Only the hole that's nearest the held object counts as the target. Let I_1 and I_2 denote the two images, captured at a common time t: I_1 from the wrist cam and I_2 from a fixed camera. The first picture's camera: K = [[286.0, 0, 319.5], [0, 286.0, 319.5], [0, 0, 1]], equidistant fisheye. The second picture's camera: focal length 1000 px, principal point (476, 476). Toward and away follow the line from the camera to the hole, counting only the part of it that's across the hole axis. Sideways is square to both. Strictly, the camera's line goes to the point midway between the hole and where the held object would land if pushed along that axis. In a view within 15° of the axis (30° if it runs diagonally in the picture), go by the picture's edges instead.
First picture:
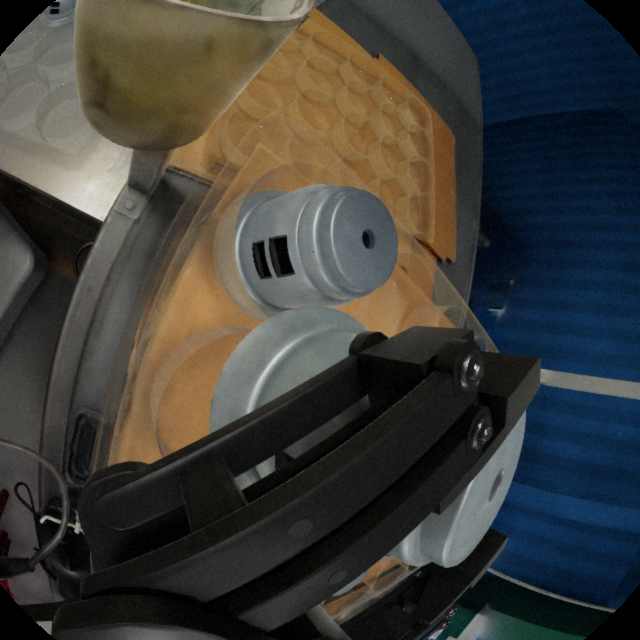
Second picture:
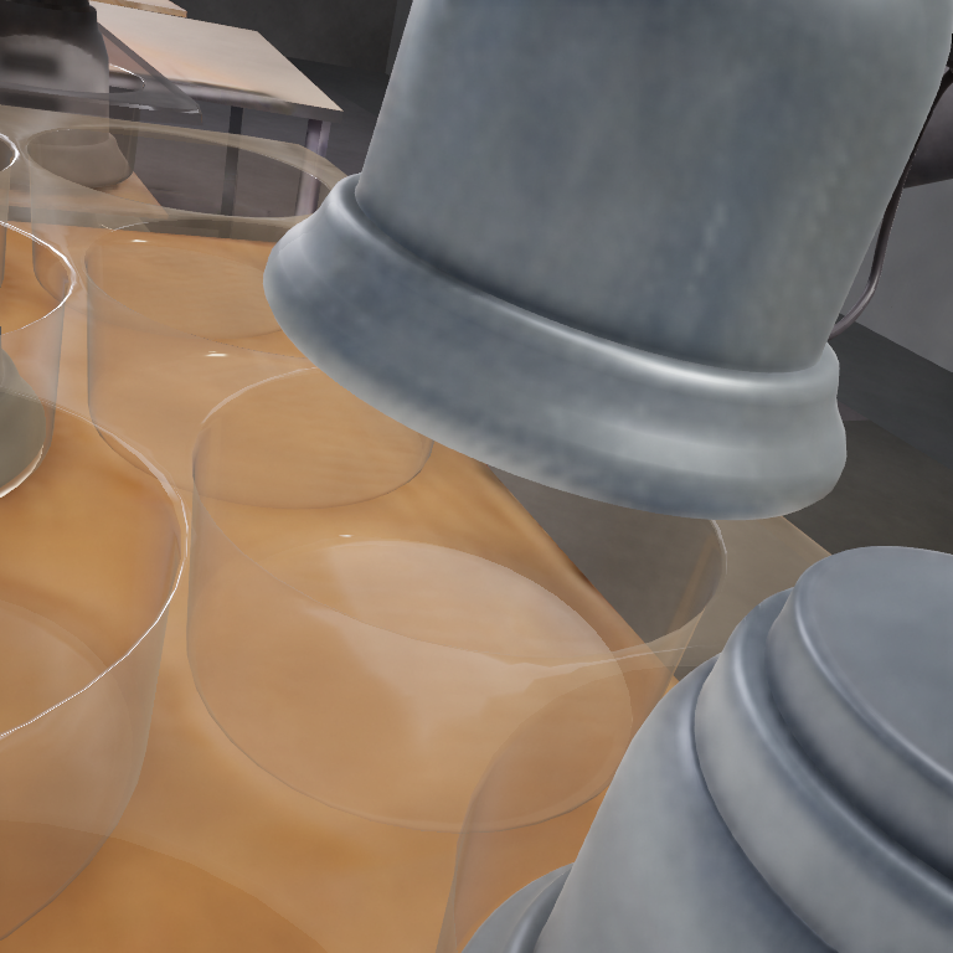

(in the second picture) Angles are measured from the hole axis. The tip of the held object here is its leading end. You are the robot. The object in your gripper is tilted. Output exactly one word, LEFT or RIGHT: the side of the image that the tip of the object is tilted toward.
LEFT
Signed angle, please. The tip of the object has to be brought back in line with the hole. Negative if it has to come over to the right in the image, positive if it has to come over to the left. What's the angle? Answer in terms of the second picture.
-5°
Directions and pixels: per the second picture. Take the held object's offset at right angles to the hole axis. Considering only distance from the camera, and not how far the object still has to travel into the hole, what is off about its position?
It is too close to the camera
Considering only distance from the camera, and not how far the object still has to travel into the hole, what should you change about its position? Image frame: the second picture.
Move it farther from the camera
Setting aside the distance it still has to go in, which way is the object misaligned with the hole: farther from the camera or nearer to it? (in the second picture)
Nearer
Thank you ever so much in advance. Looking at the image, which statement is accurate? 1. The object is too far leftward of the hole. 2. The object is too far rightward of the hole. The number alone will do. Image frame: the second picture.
2
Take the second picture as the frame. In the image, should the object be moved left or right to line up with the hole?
Left
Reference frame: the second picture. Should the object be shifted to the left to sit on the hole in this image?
Yes
